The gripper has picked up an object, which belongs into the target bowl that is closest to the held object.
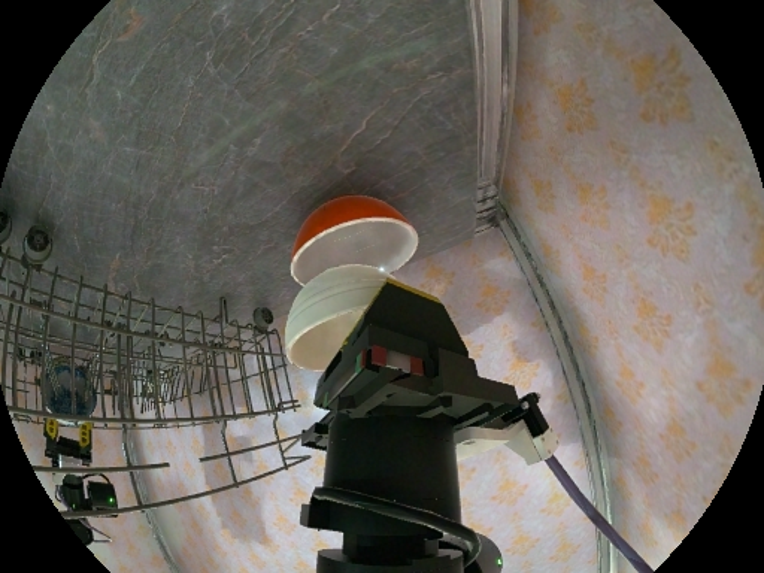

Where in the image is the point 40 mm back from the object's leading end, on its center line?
(351, 320)
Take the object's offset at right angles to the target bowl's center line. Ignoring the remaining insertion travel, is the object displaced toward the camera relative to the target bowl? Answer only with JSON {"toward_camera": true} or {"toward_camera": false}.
{"toward_camera": false}
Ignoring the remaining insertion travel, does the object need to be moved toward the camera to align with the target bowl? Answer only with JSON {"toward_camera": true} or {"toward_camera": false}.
{"toward_camera": true}
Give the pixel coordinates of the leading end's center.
(341, 282)
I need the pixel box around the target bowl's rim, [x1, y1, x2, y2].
[294, 222, 414, 289]
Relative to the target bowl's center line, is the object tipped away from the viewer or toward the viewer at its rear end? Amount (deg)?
toward, 11 deg
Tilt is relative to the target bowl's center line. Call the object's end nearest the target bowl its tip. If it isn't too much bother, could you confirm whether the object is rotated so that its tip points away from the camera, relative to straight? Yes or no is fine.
Yes
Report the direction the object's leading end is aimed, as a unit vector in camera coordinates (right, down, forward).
[-0.29, -0.80, 0.53]
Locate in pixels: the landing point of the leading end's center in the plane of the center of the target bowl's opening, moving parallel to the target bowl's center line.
(338, 271)
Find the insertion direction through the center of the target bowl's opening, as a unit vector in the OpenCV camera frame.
[-0.29, -0.89, 0.36]
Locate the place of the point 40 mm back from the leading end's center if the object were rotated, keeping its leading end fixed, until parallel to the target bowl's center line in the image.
(352, 323)
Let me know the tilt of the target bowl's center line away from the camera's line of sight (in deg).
62 deg
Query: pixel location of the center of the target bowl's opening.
(356, 261)
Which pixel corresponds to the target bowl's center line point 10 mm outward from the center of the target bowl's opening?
(359, 270)
